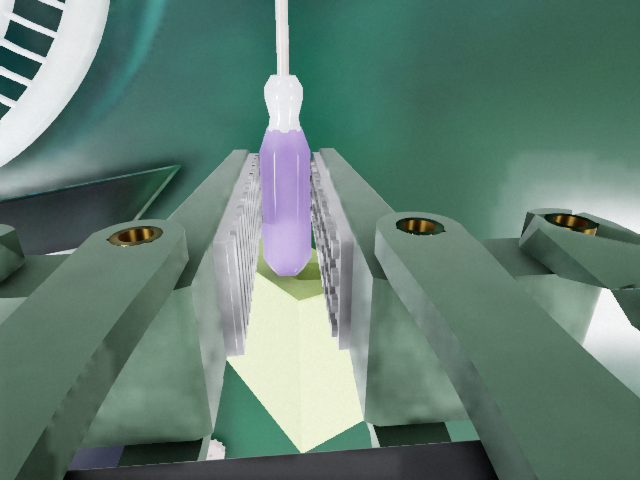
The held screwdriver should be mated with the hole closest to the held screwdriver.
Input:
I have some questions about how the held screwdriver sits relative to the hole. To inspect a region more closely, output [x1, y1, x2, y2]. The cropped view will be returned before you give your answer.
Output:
[170, 40, 420, 290]
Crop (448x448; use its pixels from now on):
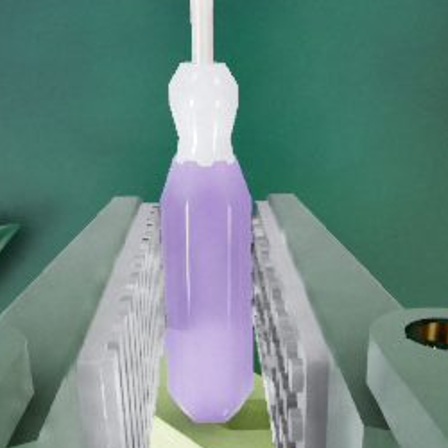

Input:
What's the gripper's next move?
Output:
Tilt the held screwdriver's back end 9° away from the camera, pivoting on its leading end. Shift the held screwdriver 7.8 mm right. Then push it straight in.

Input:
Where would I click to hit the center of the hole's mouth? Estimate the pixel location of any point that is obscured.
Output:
(251,413)

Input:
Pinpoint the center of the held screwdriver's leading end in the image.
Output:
(211,409)

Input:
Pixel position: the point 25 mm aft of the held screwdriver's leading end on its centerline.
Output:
(208,288)

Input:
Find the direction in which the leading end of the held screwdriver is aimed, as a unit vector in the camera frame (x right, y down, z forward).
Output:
[-0.02, 0.90, 0.44]

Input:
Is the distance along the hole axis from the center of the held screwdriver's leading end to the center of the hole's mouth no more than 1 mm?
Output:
Yes

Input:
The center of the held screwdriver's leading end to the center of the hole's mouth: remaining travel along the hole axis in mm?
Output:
0.9 mm

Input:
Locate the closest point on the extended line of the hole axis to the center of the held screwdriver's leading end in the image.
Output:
(251,409)

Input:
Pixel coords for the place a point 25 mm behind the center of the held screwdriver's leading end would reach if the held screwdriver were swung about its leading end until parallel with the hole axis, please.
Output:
(207,282)

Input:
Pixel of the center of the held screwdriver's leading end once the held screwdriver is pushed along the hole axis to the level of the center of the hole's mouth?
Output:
(211,414)
